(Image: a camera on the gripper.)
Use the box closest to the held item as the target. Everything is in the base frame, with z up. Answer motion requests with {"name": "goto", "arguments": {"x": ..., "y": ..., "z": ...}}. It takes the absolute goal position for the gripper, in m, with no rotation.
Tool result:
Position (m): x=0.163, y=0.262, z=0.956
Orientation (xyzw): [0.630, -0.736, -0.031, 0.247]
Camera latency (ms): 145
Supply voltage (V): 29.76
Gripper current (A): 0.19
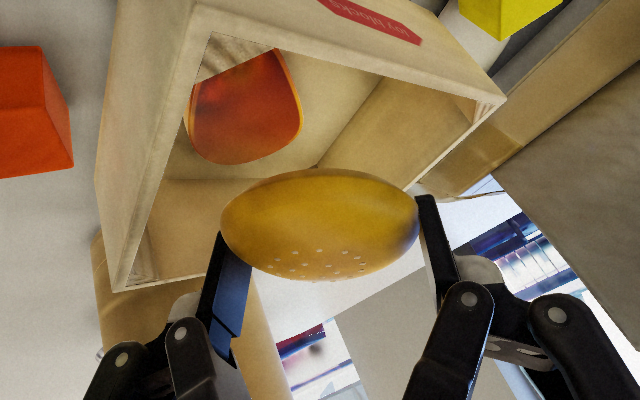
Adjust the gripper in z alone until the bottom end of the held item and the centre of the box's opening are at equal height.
{"name": "goto", "arguments": {"x": 0.163, "y": 0.262, "z": 0.942}}
